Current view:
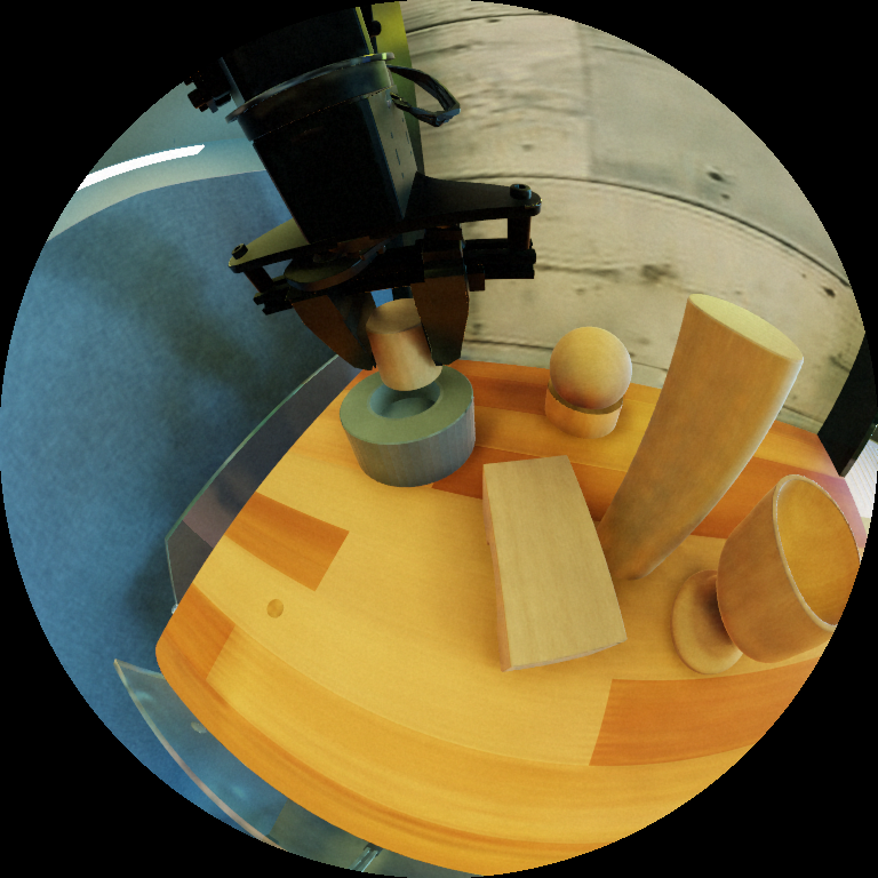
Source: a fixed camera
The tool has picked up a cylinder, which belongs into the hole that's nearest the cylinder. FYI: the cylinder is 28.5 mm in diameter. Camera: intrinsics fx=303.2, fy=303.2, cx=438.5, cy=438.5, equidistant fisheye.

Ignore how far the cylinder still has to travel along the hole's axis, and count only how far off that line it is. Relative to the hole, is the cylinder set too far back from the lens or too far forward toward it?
Too far back from the lens, 9 mm.

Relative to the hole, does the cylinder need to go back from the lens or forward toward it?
Forward toward the lens, 9 mm.

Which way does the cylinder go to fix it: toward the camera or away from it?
Toward the camera, 9 mm.

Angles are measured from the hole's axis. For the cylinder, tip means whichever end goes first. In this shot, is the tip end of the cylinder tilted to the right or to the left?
It's tilted to the right.

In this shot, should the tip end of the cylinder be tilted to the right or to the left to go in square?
It should be tilted to the left.

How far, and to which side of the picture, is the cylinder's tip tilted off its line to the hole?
3° to the right

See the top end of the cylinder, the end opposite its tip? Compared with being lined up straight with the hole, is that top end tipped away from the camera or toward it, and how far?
Toward the camera, 9 degrees.

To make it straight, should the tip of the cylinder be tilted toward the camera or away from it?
The tip should be tilted 9° toward the camera.

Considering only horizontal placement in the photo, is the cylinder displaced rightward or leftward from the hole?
It's displaced rightward.

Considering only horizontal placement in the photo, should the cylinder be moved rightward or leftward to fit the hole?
It should be moved leftward.
